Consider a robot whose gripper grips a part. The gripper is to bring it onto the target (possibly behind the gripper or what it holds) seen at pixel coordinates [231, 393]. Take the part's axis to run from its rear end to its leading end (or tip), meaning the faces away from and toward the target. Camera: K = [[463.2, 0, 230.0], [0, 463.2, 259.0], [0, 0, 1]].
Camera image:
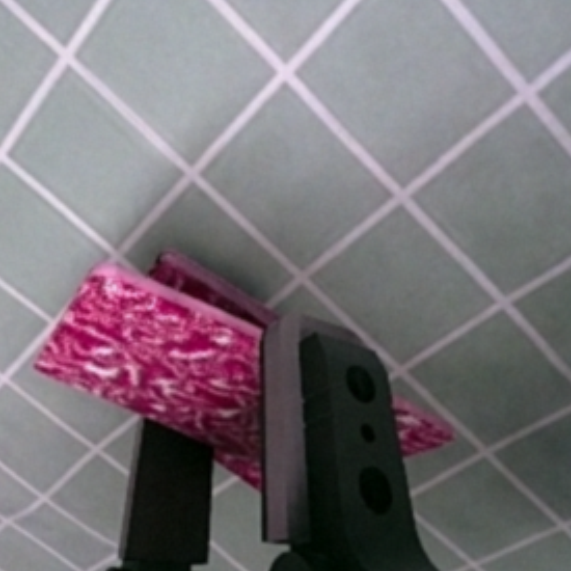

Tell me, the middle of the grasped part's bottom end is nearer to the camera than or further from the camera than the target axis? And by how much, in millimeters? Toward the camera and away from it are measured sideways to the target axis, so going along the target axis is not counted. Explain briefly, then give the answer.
Leading end at (232, 390), target at (231, 393)
Gap along the axis ≈ 30.6 mm
Pushed straight on, it lands at (246, 324)
Its miss has a component of 71.1 px nearer to the camera
Scale that way ≈ 2.55 px/mm
Offset = 71.1 / 2.55 = 27.9 mm
Final answer: Nearer, 27.9 mm

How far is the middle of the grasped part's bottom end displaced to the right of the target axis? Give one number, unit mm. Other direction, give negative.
0.2

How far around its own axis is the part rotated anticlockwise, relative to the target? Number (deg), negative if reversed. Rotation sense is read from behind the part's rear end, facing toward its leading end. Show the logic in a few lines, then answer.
Across its leading end, its midline runs from (63, 313) to (369, 453)
Matched to the target, that would run from (63, 312) to (367, 453)
So it's rolled about 1° anticlockwise
Final answer: 1

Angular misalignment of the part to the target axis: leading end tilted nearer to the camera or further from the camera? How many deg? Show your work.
Leading end at (232, 390)
10 mm back along its center line: (224, 430)
If it were straight, that would be at (226, 420)
The difference has a component of 13.1 px further from the camera
At about 3.28 px/mm, that's 13.1 / 3.28 = 4.0 mm
Its rear end leans asin(4.0 / 10) = 24° that way, so its leading end points nearer to the camera
Final answer: Nearer, 24°
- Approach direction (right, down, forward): [0.14, -0.41, 0.90]
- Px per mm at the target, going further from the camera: 2.4
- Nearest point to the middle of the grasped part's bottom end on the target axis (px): (216, 469)
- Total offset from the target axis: 27.9 mm
